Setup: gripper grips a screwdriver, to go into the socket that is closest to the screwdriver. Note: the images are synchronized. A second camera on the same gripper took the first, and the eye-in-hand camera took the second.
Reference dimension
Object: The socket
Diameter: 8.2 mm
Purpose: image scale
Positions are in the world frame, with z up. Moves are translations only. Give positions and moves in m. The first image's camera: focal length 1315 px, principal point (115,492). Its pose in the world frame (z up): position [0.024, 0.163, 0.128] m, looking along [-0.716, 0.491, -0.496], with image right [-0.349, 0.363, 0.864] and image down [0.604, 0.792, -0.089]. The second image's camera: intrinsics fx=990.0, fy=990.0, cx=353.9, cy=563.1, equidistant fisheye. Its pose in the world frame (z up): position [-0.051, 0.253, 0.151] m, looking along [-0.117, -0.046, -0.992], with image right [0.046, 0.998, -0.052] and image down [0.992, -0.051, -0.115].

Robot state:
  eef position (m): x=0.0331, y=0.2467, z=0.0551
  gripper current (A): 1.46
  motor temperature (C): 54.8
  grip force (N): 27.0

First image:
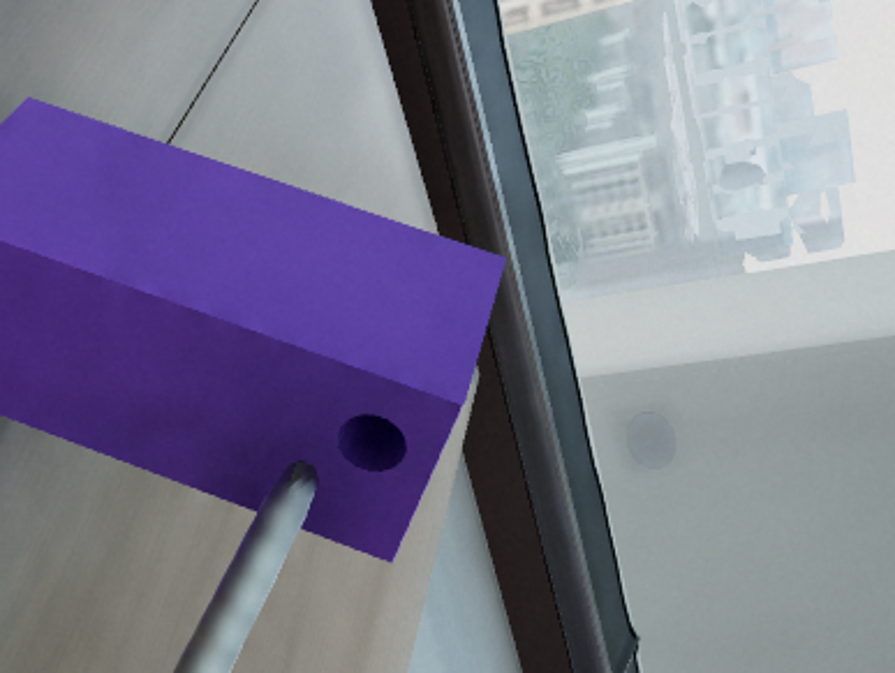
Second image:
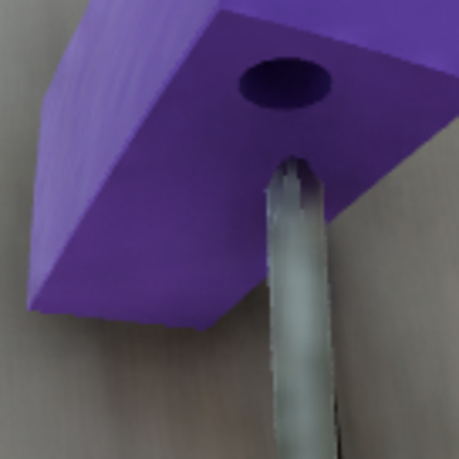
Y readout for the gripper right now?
0.2467
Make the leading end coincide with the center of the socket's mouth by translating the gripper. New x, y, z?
x=0.0297, y=0.2469, z=0.0624
